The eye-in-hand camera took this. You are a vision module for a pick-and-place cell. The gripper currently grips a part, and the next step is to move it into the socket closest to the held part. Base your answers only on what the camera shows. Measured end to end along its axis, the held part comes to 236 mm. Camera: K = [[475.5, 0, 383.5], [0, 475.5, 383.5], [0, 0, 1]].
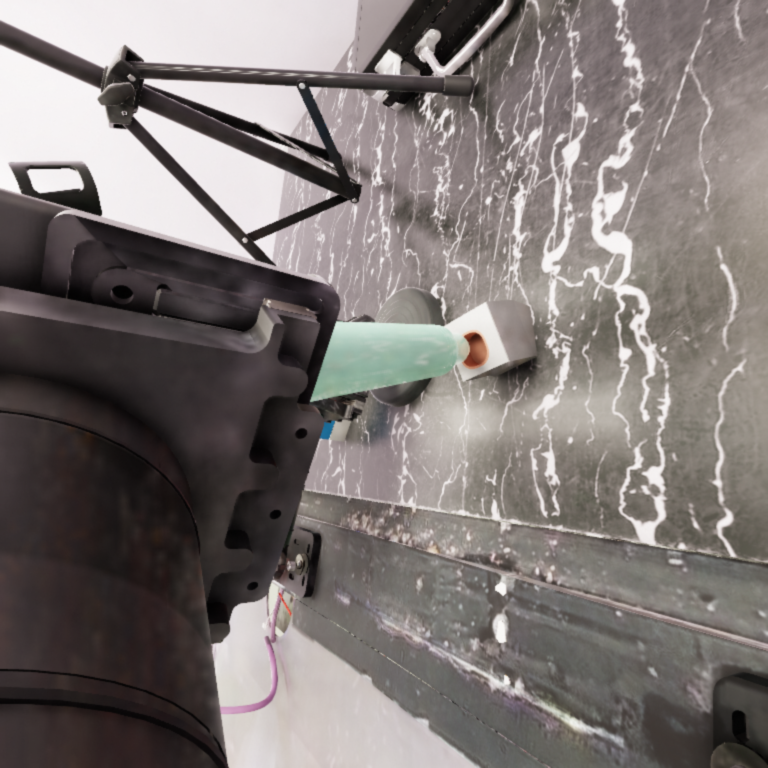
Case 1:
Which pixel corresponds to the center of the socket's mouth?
[472, 349]

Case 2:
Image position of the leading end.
[459, 348]

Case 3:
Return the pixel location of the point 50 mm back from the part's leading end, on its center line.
[424, 351]

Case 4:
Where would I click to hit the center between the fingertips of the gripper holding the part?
[186, 345]

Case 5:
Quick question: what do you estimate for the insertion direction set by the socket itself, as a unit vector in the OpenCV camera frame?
[0.72, -0.15, 0.68]

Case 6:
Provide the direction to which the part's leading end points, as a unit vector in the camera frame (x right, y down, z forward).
[0.55, -0.10, 0.83]

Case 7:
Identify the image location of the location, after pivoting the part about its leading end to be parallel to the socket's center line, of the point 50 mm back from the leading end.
[409, 357]

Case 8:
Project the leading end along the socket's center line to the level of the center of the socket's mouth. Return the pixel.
[461, 348]

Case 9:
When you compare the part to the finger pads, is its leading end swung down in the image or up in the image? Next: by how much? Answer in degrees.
Up, 0.9°

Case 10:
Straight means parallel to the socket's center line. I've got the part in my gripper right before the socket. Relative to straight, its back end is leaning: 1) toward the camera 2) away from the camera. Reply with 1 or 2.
1

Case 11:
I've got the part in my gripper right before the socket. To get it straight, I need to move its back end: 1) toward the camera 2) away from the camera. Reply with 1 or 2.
2

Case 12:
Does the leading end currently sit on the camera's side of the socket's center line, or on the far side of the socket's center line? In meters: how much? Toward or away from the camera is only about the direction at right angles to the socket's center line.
Far side, 0.009 m

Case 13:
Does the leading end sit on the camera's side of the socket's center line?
No

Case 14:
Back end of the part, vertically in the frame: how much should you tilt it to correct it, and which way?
2.0°, down
